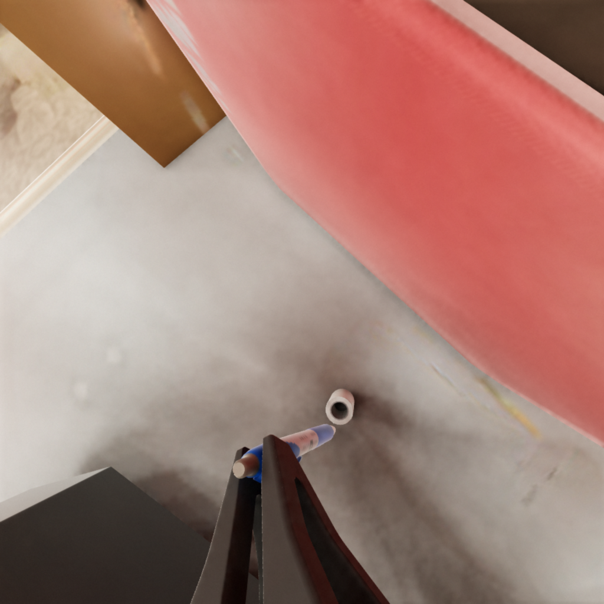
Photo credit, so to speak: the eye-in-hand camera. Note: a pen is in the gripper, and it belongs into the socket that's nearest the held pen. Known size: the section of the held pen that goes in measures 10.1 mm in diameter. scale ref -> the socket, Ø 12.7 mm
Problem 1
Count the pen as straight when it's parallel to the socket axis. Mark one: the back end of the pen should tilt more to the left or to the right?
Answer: right
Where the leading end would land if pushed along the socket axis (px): [335, 420]
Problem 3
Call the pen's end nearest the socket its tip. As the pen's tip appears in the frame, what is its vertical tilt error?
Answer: Tip tilted down
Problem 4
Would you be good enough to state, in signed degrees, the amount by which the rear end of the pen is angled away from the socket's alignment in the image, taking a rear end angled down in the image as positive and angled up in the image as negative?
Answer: -10°
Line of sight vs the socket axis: 13°
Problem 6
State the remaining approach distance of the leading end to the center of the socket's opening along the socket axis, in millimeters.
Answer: Unclear from nearly end-on: about 17 to 44 mm. A side view would help.
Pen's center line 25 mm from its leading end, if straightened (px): [329, 440]
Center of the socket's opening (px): [339, 410]
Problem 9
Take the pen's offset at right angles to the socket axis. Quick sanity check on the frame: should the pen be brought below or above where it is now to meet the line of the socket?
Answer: Above
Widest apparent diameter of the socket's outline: 17 px
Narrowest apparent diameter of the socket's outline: 16 px
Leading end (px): [332, 429]
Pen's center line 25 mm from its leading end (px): [324, 433]
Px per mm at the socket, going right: 1.3
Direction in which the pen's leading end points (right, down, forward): [0.29, 0.29, 0.91]
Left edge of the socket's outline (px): [331, 410]
